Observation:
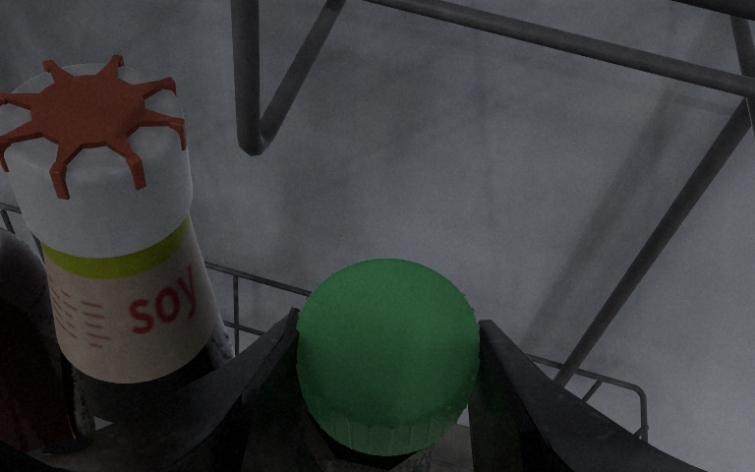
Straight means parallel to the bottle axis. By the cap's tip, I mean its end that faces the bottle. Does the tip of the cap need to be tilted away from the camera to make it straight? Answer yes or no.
no

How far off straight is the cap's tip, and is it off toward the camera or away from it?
6°, away from the camera

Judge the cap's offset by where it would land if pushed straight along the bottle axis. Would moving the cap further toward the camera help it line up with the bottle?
No

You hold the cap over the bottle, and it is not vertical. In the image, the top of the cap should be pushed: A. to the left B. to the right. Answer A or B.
B

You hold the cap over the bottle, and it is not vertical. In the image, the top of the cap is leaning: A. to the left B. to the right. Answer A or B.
A
